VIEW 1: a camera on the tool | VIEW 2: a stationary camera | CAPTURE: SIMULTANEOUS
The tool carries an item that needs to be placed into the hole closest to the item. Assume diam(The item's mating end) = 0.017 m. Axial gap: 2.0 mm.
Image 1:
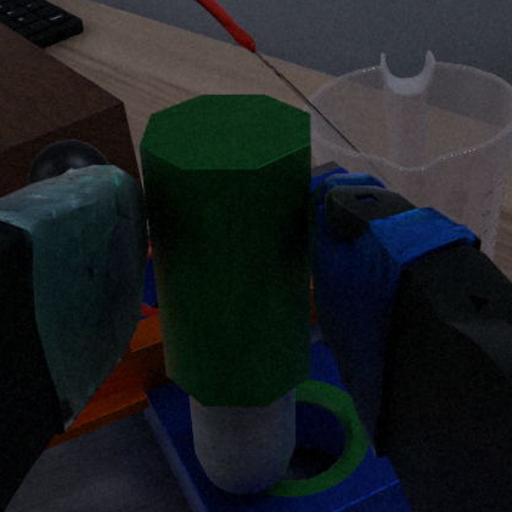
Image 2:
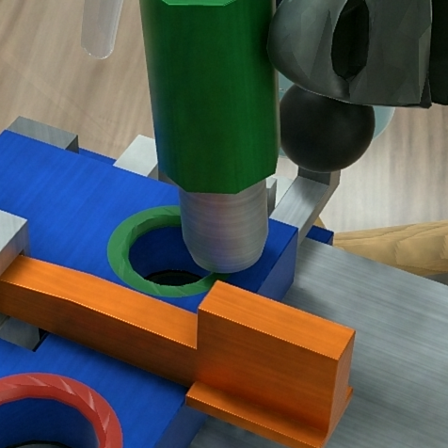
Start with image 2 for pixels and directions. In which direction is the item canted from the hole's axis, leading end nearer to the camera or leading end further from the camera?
nearer
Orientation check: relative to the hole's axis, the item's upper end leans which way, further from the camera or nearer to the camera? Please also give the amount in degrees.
1.9 degrees further
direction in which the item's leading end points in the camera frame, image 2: [0.12, 0.73, 0.67]
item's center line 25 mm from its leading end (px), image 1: (239, 350)
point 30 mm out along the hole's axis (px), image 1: (277, 306)
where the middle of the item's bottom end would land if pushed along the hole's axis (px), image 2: (226, 257)
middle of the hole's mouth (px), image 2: (173, 249)
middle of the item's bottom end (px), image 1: (246, 462)
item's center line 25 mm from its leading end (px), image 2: (219, 151)
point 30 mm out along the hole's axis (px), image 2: (173, 134)
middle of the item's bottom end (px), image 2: (226, 250)
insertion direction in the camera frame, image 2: [0.03, 0.71, 0.70]
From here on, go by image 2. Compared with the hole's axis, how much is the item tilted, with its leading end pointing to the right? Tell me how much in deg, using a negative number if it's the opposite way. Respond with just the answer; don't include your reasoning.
5.0
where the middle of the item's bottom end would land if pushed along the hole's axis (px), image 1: (247, 469)
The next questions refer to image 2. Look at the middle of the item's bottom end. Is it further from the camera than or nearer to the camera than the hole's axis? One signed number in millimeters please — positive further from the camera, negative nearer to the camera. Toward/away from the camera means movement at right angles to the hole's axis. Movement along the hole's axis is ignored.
-1.8
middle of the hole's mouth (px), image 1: (294, 433)
